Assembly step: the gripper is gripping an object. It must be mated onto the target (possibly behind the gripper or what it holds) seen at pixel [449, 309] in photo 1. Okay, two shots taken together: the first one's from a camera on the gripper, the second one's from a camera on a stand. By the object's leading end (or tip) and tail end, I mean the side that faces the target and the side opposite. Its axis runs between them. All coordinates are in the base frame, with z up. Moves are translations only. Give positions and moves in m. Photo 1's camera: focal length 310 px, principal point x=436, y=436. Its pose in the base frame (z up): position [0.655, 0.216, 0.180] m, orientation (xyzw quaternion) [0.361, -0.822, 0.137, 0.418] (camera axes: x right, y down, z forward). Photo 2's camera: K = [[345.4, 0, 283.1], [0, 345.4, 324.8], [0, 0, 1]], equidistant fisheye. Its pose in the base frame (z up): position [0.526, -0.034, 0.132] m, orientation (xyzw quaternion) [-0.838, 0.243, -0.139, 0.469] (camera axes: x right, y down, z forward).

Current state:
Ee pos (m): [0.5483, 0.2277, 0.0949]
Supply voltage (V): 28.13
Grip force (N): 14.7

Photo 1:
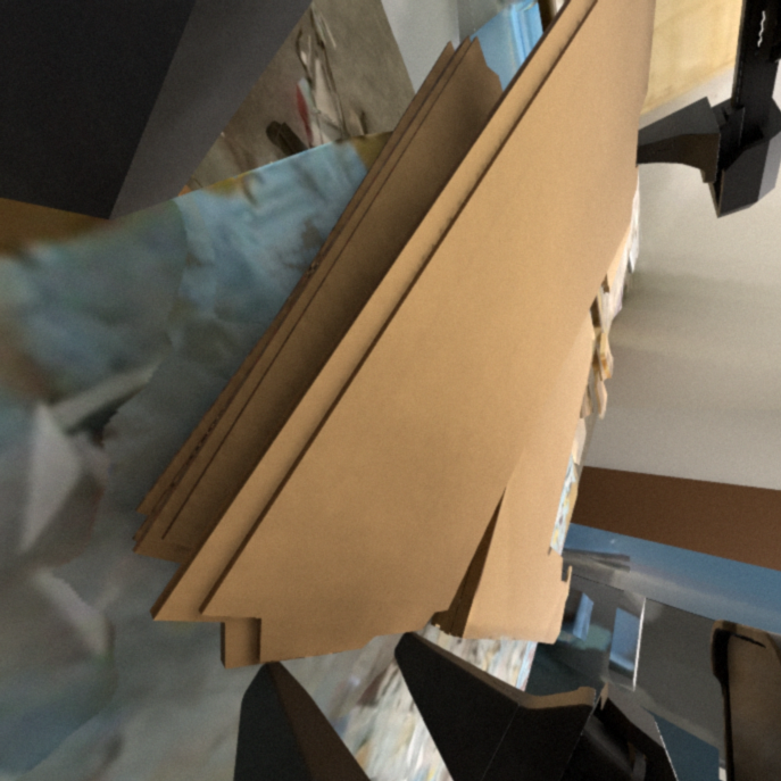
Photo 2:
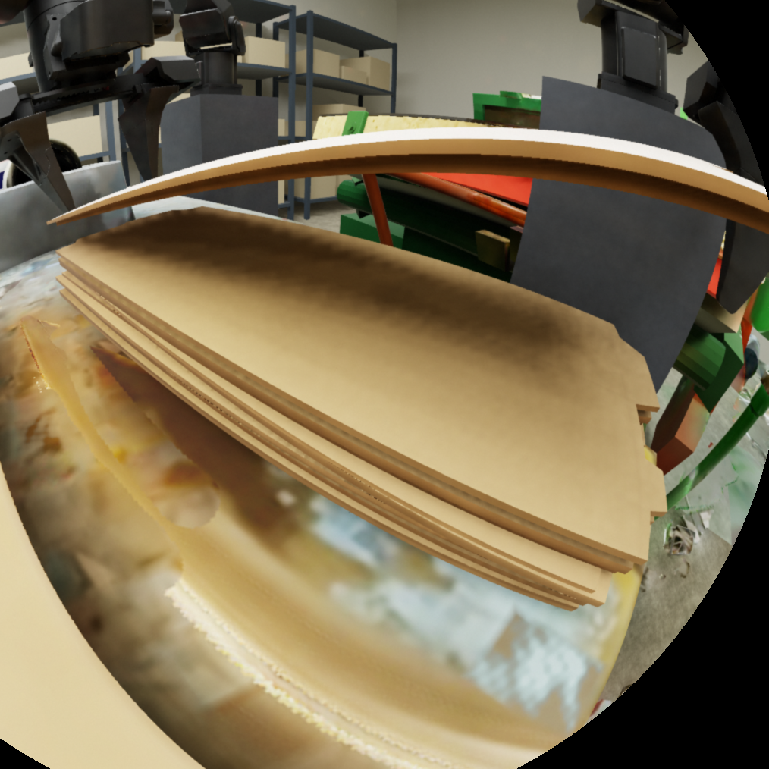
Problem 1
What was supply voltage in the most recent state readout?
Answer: 28.13 V
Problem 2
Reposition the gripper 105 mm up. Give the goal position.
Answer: [0.5483, 0.2277, 0.1999]
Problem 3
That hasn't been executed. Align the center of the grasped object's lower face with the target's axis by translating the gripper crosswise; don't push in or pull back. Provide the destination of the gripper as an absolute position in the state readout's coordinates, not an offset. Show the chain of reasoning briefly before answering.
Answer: Now at [0.5483, 0.2277, 0.0949]
Move by [-0.0019, -0.0084, 0.0000]
x: 0.5483 - 0.0019 = 0.5464
y: 0.2277 - 0.0084 = 0.2193
z: 0.0949 + 0.0000 = 0.0949
=> [0.5464, 0.2193, 0.0949]
